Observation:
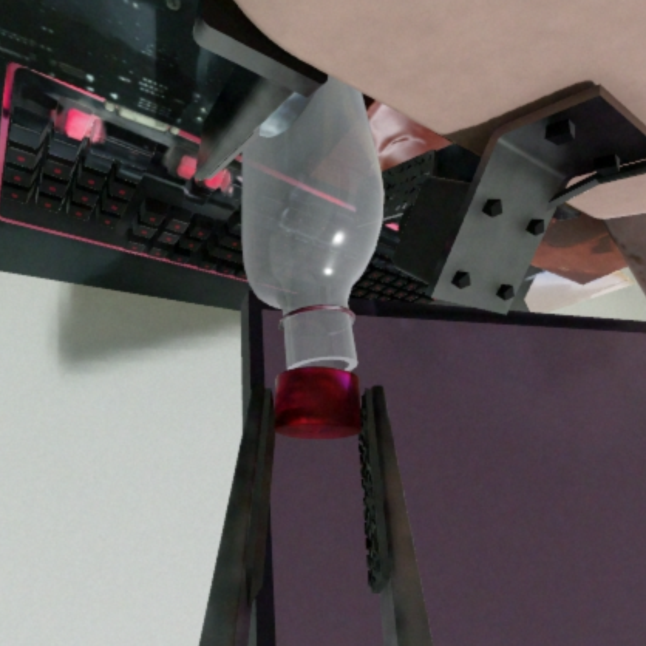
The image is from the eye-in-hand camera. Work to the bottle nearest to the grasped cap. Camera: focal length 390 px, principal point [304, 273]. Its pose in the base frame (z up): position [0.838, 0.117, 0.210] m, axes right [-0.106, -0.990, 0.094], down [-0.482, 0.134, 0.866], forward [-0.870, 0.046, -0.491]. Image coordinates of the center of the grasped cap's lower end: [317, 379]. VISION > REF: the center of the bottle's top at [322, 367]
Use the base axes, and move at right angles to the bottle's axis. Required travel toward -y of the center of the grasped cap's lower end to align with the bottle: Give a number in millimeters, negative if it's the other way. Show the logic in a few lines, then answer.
Move to the right ≈ 2.4 mm, along [-0.04, -1.00, 0.00]
Move further from the camera ≈ -5.2 mm, along [-1.00, 0.04, 0.00]
y: 2.4 × -1.0 + -5.2 × 0.04 = -2.6 mm
=> 2.6

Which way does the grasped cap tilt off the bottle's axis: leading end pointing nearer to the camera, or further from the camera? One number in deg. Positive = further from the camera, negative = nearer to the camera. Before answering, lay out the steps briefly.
If it were straight, the grasped cap would be seen about 76° from end-on
It's seen about 74° from end-on
Its rear end leans 76 - 74 = 2° nearer to the camera, so its leading end points further from the camera
=> 2

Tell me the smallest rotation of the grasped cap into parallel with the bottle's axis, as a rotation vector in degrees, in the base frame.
[6, -2, 0]

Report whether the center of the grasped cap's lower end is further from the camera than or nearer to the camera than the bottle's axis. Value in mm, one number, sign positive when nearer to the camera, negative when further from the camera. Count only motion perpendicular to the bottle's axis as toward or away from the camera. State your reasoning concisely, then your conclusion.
Leading end at [317, 379], bottle at [322, 367]
Gap along the axis ≈ 2.6 mm
Pushed straight on, it lands at [316, 372]
Its miss has a component of 3.9 px further from the camera
Scale that way ≈ 0.76 px/mm
Offset = 3.9 / 0.76 = 5.1 mm
=> -5.1

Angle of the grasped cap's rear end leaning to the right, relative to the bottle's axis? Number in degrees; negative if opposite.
-6

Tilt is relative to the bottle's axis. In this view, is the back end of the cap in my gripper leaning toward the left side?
Yes

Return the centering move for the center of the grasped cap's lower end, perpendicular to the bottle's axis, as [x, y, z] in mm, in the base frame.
[5.1, -2.6, 0.0]

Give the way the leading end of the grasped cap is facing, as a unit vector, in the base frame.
[-0.04, -0.10, -0.99]

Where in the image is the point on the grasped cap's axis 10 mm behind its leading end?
[317, 408]

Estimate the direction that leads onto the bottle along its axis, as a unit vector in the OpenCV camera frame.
[-0.09, -0.87, 0.49]

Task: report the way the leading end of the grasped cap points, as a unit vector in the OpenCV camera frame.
[0.01, -0.85, 0.52]

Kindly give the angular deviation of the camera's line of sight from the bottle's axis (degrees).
74 degrees

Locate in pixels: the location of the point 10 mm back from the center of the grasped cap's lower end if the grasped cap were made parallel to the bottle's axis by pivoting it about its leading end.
[320, 408]

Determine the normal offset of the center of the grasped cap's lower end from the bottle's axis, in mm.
5.7 mm
